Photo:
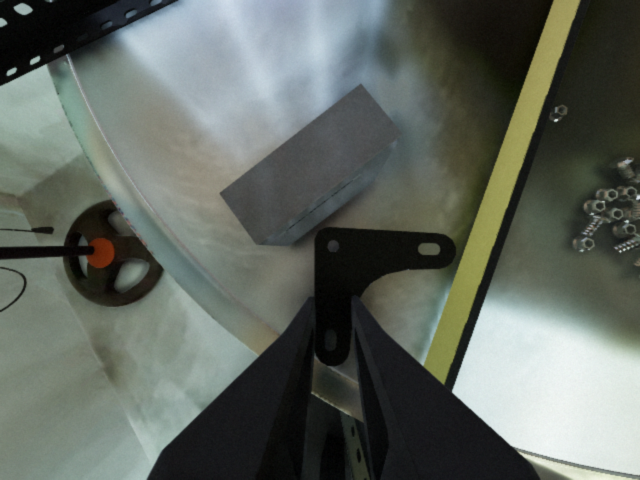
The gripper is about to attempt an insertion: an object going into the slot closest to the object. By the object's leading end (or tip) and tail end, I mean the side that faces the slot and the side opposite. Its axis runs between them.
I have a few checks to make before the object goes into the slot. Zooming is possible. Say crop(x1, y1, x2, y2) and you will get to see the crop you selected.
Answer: crop(220, 120, 490, 390)
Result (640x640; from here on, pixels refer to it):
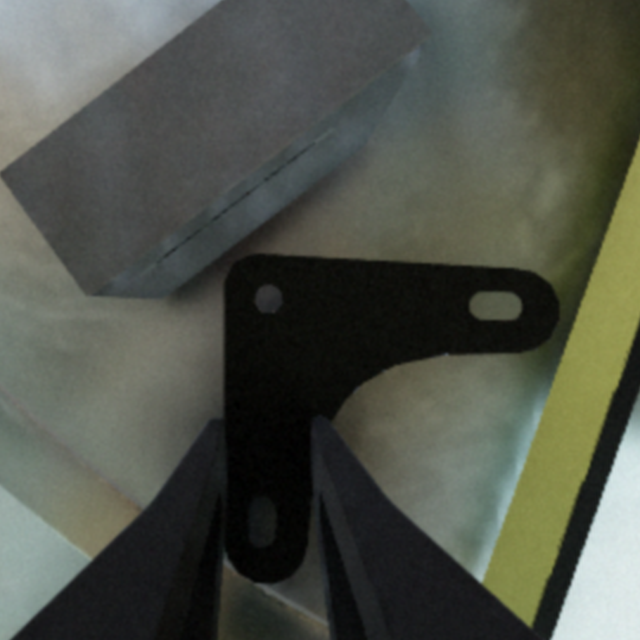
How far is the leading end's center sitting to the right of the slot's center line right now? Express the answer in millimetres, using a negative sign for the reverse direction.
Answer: -8.5
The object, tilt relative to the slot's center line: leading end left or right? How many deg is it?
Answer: left, 6°
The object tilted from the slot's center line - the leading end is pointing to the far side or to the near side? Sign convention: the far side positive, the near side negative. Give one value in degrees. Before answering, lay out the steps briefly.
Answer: If it were straight, the object would be seen about 84° from end-on
It's seen about 85° from end-on
Its tail end leans 85 - 84 = 1° to the far side, so its leading end points to the near side
=> -1
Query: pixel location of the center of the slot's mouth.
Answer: (235, 202)
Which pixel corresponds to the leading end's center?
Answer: (234, 262)
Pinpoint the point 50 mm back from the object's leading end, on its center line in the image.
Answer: (387, 424)
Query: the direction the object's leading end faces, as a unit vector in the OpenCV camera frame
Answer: [-0.68, -0.73, 0.05]
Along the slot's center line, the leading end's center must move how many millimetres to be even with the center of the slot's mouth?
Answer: 10.9 mm
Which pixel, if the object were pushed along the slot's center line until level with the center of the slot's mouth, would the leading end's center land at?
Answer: (206, 225)
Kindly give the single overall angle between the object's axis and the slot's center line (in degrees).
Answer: 7°
